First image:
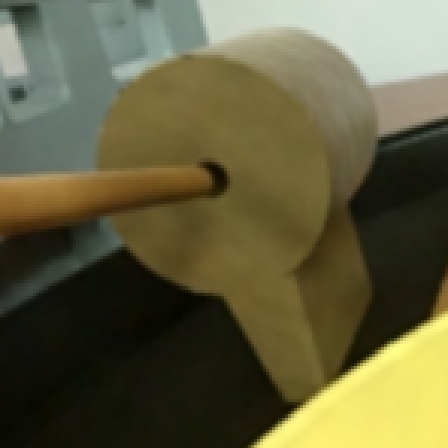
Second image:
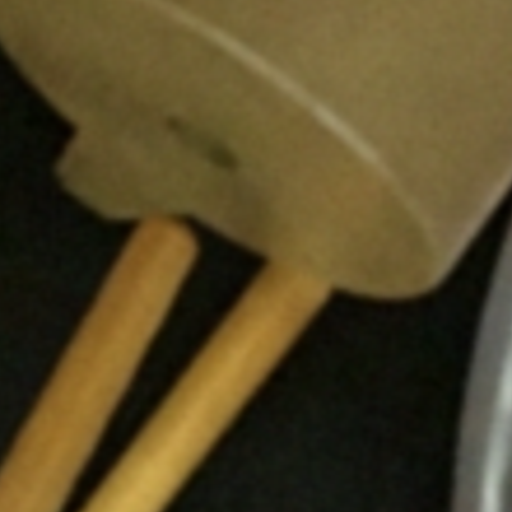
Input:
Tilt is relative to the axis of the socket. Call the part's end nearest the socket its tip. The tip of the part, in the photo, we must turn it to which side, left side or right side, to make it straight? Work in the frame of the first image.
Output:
left
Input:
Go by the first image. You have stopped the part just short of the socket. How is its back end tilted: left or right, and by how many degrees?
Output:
Left, 3.6°
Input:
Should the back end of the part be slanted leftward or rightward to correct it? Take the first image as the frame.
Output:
It should be slanted rightward.
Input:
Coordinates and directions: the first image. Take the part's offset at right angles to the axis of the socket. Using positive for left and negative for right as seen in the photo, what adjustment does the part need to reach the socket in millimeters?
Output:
+1.1 mm
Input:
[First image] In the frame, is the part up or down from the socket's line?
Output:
It's up from the line in the frame.
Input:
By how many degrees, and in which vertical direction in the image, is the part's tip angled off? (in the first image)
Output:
14.0° down
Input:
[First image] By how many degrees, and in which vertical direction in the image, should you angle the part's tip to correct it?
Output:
14.0° up
